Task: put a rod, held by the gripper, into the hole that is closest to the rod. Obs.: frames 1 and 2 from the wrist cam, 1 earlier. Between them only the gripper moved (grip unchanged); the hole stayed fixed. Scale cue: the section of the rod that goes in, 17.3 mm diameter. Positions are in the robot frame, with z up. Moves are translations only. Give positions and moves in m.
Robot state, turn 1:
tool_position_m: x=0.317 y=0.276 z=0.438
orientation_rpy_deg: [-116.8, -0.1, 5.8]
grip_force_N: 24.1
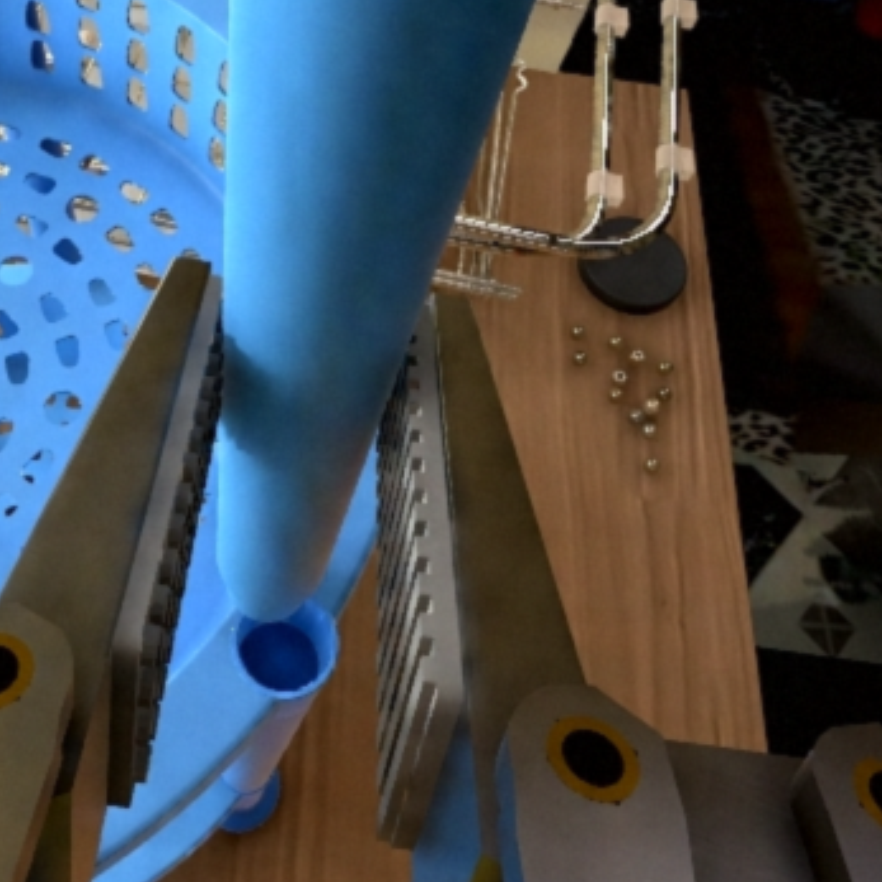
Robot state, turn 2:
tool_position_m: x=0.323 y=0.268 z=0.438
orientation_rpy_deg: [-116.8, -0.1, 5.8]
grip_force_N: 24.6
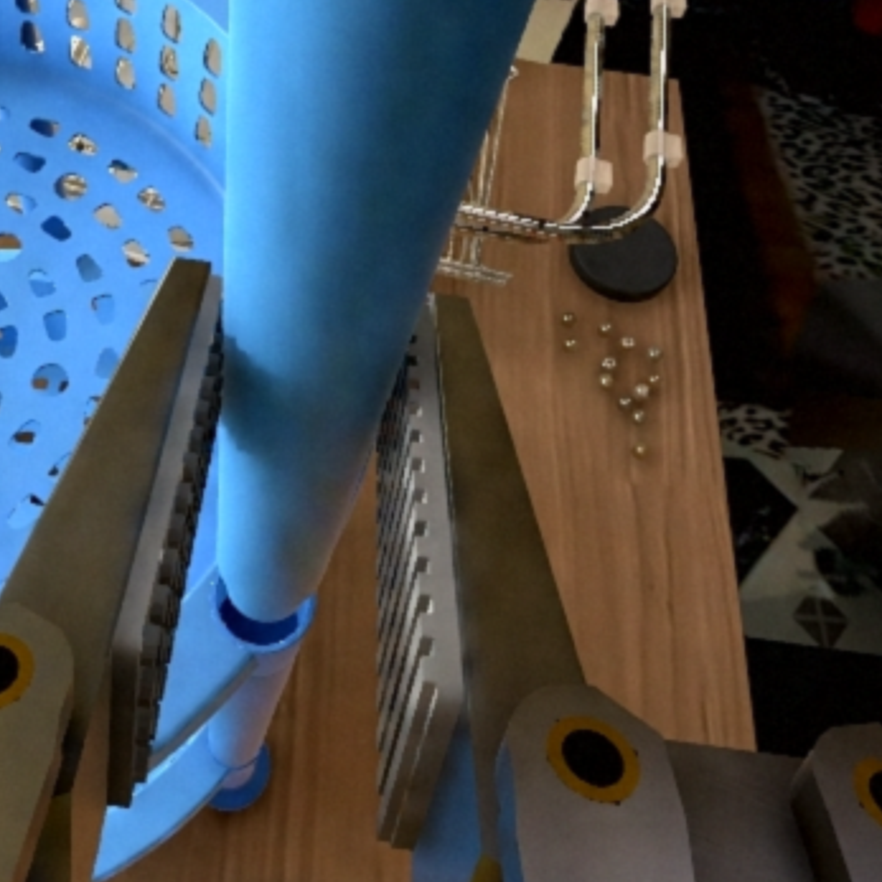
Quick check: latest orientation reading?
[-116.8, -0.1, 5.8]
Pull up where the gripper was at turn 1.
x=0.317 y=0.276 z=0.438
